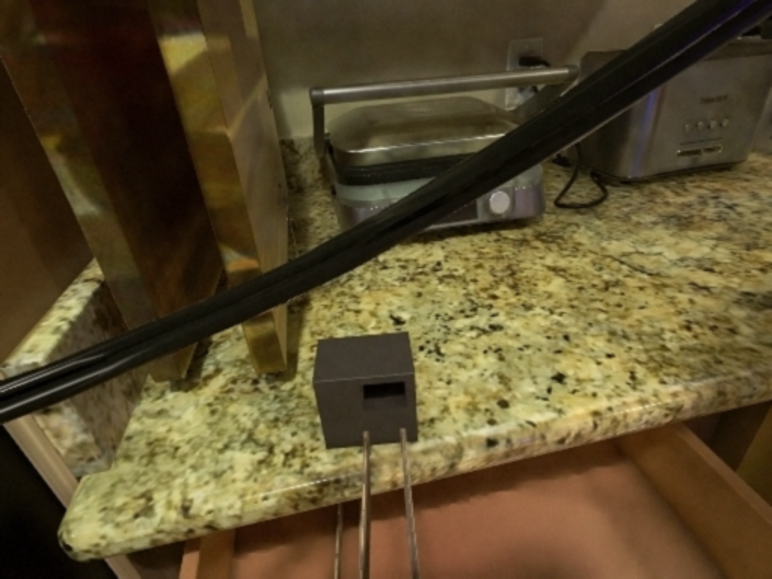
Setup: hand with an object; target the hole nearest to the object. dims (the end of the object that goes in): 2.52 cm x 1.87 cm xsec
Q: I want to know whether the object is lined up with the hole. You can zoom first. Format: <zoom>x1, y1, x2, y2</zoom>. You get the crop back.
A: <zoom>180, 259, 500, 579</zoom>
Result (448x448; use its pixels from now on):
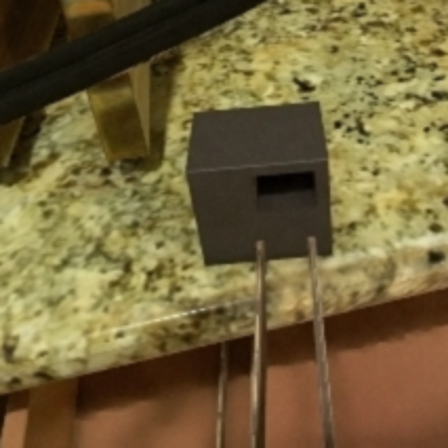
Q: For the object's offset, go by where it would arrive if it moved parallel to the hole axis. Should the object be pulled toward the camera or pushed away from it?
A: pulled
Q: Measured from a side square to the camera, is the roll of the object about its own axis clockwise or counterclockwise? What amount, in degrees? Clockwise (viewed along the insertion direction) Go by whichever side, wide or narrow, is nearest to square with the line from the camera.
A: Counterclockwise, 2.2 degrees
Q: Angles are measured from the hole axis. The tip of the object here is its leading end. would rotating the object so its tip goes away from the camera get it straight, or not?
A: no
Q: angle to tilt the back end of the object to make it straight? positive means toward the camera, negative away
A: -13.7°
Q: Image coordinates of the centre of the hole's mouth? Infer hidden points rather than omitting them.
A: [285, 191]
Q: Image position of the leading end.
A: [287, 255]
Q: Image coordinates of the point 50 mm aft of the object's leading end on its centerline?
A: [290, 345]
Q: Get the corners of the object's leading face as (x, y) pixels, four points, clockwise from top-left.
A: [256, 239], [314, 235], [317, 270], [259, 274]
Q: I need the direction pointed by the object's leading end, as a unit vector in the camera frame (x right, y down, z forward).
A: [-0.02, -0.29, 0.96]
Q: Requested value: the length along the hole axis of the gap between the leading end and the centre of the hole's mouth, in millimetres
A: 31 mm
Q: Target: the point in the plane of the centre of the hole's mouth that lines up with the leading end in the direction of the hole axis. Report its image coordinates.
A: [283, 201]
